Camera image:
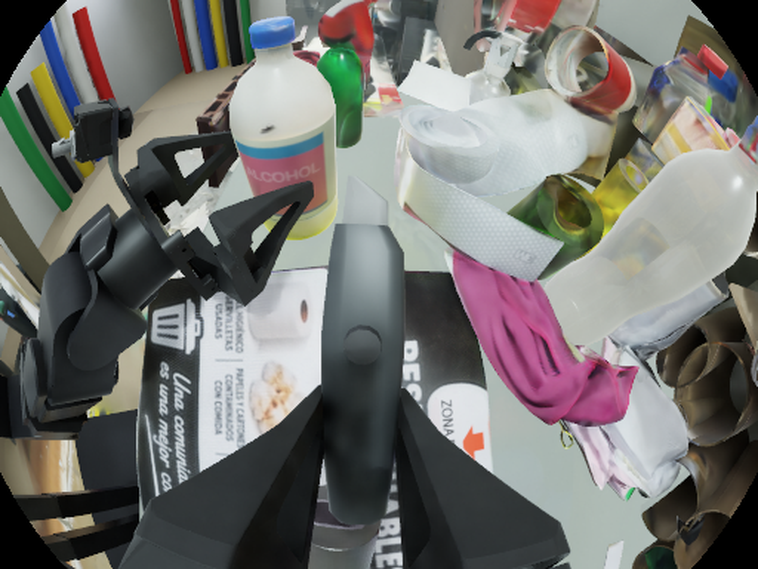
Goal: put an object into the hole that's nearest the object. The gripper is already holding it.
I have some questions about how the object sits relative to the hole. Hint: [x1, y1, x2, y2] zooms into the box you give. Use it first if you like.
[190, 299, 460, 569]
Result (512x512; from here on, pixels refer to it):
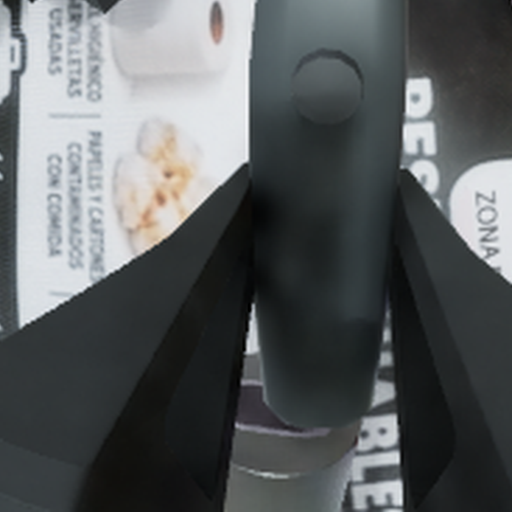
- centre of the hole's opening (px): (276, 408)
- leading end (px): (318, 413)
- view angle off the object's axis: 39°
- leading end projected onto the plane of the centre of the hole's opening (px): (313, 442)
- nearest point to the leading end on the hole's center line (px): (279, 378)
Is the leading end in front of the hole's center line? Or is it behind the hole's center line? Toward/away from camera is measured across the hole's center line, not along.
in front
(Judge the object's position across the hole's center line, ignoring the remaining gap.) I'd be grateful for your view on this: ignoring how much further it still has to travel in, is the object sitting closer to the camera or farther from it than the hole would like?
closer
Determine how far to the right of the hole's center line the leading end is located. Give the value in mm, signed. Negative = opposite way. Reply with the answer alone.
10.7
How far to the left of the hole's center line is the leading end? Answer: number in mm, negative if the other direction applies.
-10.7
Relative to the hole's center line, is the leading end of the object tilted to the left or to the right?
right
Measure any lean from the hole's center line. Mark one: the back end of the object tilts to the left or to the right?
left
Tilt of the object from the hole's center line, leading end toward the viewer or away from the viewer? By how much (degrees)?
0°
